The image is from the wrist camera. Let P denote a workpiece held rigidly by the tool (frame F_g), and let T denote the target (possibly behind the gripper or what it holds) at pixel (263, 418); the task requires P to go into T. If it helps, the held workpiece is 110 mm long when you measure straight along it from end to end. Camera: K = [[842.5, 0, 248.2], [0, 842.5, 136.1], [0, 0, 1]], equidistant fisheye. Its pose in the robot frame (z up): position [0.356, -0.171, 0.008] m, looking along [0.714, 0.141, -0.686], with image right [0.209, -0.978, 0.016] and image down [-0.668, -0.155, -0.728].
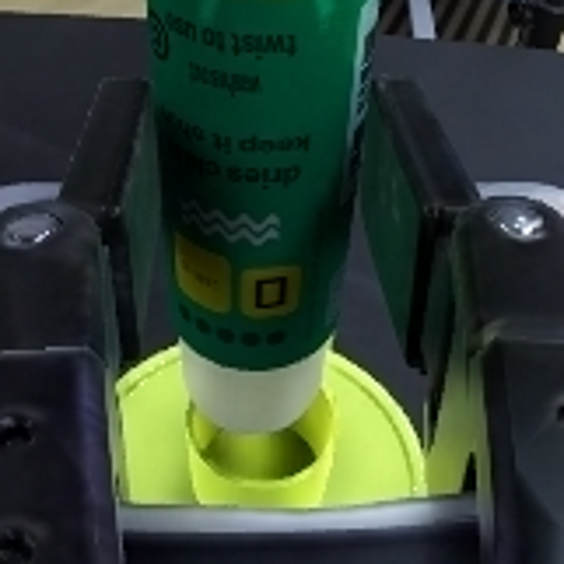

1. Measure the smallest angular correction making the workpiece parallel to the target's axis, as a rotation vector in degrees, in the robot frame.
[1, -4, 0]
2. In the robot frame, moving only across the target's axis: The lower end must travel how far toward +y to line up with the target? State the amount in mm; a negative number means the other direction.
-3.3
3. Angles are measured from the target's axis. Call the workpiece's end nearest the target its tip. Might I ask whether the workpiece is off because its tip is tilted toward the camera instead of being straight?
Yes
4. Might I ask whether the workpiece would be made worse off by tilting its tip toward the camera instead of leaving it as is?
Yes
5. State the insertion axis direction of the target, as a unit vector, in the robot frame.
[0.00, 0.00, -1.00]
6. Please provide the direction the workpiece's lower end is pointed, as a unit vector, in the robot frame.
[-0.08, -0.02, -1.00]
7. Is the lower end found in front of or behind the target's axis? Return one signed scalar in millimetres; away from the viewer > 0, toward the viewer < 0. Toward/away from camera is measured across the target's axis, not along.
4.8
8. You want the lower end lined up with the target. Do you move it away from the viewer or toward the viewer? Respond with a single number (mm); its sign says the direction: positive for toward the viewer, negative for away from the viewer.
4.8
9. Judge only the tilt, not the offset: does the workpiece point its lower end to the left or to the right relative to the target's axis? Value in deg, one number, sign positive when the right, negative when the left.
0
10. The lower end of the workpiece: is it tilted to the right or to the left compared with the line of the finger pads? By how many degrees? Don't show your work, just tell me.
left, 1°
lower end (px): (252, 382)
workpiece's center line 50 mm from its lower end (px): (257, 197)
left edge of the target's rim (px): (193, 414)
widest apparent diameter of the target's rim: 140 px
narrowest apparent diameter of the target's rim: 119 px
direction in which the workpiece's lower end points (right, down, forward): [-0.01, 0.78, 0.63]
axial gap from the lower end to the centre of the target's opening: 6.0 mm
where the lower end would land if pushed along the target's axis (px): (251, 397)
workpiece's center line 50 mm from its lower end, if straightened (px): (258, 215)
